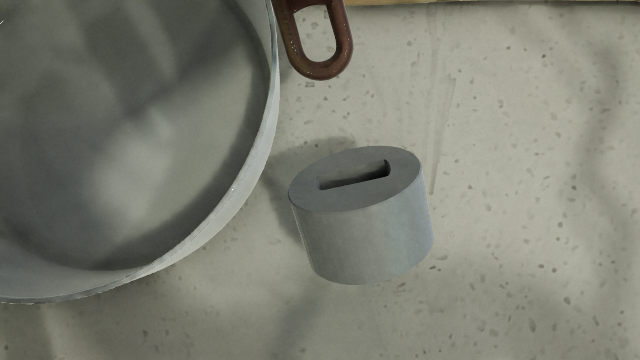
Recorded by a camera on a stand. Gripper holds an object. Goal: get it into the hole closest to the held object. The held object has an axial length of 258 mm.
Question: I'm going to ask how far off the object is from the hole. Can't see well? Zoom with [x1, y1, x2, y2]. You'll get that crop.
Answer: [140, 0, 480, 340]
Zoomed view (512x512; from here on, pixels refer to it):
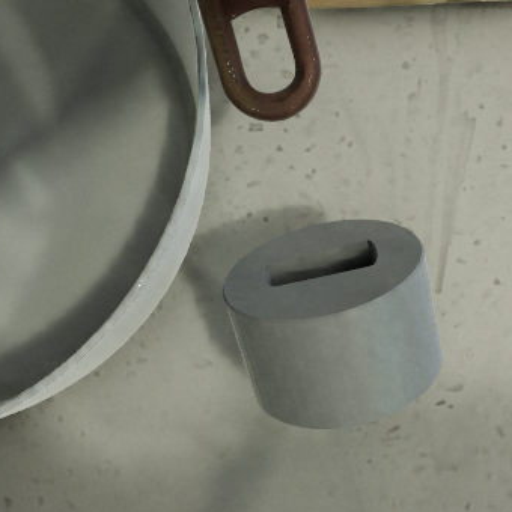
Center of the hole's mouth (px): (320, 264)
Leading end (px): (284, 120)
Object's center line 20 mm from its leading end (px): (258, 21)
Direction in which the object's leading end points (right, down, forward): [0.26, 0.95, 0.16]
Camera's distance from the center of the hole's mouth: 17.9 cm
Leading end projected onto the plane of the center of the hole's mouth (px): (321, 269)
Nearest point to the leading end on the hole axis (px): (284, 116)
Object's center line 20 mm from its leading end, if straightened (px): (260, 21)
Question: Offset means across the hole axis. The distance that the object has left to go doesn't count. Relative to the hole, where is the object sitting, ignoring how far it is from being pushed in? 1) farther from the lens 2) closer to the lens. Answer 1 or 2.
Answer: 2
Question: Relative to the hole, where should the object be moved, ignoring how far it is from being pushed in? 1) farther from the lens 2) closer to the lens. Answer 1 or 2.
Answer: 1
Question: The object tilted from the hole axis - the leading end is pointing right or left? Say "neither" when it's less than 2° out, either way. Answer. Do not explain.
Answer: neither
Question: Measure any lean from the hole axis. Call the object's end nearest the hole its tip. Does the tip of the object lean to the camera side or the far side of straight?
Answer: It leans to the camera side, by 16.6°.
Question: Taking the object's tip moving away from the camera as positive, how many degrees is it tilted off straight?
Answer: -16.6°
